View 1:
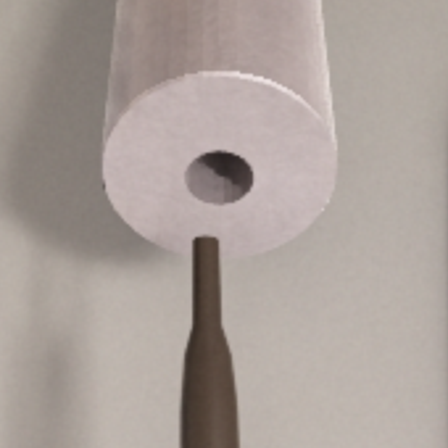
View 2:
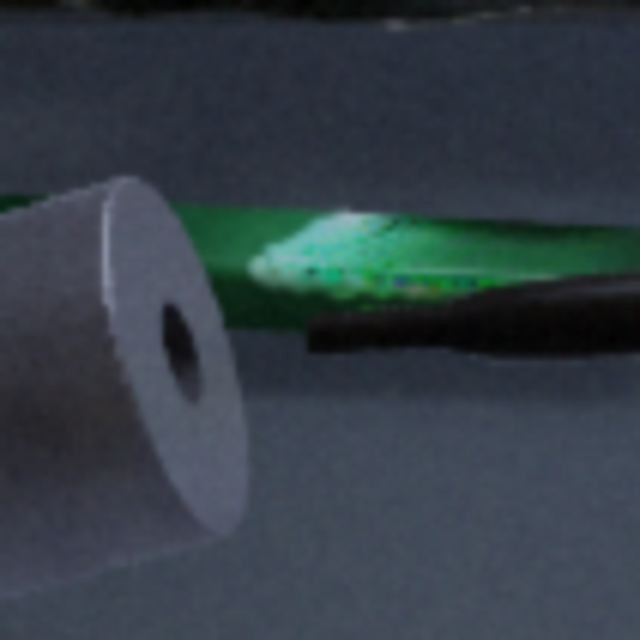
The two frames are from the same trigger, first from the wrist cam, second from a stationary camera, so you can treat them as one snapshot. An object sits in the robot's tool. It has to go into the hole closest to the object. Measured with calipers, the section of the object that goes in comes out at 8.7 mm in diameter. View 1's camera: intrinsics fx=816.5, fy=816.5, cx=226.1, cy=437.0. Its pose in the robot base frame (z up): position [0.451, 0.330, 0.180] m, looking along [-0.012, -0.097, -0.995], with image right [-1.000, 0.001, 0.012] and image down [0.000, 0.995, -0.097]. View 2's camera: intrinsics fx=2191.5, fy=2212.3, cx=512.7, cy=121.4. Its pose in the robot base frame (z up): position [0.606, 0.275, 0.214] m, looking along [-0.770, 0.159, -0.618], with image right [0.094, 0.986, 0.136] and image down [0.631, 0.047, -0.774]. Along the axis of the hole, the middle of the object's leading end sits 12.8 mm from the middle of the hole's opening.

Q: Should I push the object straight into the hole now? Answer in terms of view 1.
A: Not yet. Tilt the object's back end 18° toward the camera, pivoting on its leading end. Shift the object 2.0 mm right. Then push it straight in.
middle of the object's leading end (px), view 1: (205,241)
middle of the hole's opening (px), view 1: (219,178)
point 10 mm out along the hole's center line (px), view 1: (219,226)
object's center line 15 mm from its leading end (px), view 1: (207,338)
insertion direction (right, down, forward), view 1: [-0.01, -0.86, 0.51]
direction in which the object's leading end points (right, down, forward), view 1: [-0.02, -0.98, 0.21]
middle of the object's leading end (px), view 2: (305,335)
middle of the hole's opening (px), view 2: (182,354)
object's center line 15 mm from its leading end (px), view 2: (458,325)
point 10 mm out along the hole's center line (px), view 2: (277,326)
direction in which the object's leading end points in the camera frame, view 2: [-0.99, 0.05, -0.10]
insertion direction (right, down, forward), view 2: [-0.95, 0.28, 0.12]
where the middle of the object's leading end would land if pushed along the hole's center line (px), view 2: (183,371)
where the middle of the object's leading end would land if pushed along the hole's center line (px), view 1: (206,180)

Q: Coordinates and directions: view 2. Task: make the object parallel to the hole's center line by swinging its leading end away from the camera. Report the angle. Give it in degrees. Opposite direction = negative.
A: 13

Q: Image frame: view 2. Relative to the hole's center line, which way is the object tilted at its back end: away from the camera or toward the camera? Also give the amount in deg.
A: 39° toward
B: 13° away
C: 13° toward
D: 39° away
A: B
